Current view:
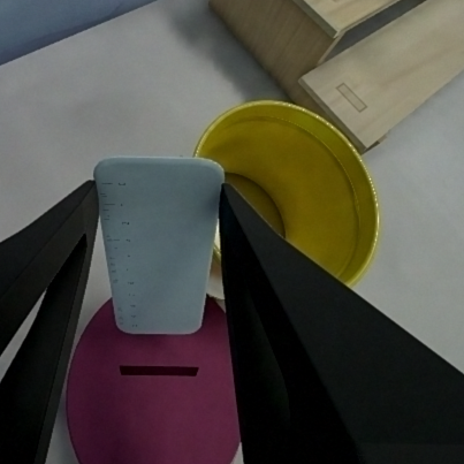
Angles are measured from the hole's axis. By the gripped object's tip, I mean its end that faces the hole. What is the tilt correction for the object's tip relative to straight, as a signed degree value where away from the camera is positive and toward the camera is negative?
-3°
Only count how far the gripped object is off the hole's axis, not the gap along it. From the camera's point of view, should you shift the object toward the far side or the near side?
The near side
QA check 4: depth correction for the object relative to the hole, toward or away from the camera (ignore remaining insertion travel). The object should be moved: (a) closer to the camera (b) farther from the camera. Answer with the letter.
a
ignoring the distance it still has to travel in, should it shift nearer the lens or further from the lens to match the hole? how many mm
nearer the lens, 3 mm
